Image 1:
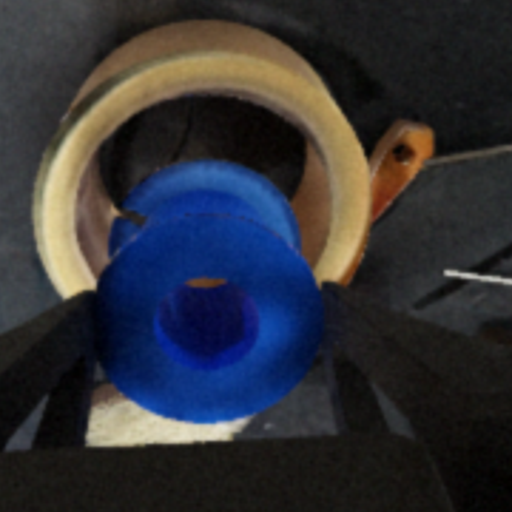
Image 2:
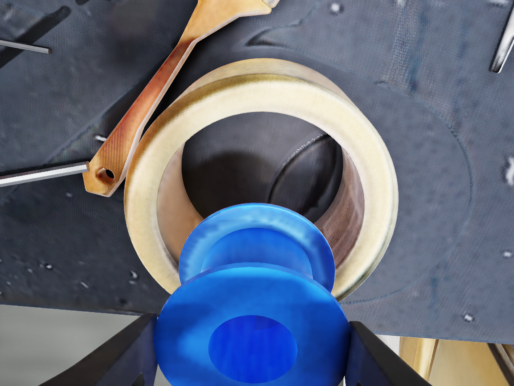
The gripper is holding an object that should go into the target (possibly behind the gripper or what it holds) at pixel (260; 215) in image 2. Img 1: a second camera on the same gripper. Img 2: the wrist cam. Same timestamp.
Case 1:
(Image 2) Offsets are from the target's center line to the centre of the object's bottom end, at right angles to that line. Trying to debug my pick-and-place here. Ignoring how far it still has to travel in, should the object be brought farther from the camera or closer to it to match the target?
Closer

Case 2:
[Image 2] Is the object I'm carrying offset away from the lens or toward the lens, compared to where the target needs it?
It's offset away from the lens.

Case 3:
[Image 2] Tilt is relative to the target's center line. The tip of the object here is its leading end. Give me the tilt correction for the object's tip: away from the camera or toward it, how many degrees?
Away from the camera, 2°

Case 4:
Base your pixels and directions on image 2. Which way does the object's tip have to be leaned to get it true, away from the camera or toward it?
Away

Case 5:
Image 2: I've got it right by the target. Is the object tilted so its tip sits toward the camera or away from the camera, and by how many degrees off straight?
Tip toward the camera, 2°
